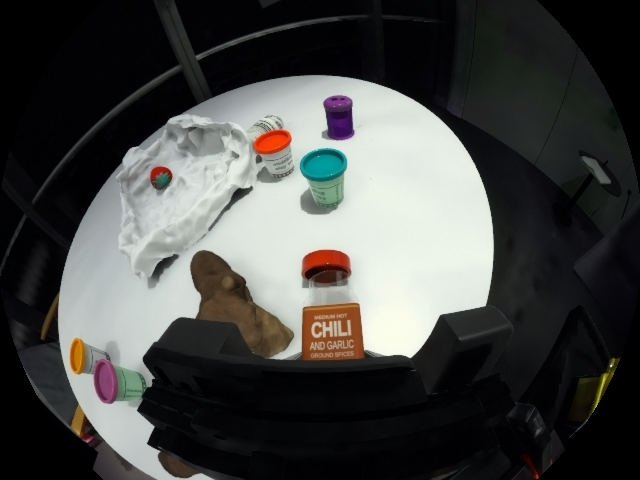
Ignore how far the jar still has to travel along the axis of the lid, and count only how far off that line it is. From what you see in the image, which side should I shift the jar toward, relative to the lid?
The left
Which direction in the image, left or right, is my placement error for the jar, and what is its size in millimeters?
Right, 3.9 mm
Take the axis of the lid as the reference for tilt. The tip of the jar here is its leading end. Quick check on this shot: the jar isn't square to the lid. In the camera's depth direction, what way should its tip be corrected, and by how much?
Toward the camera, 9°
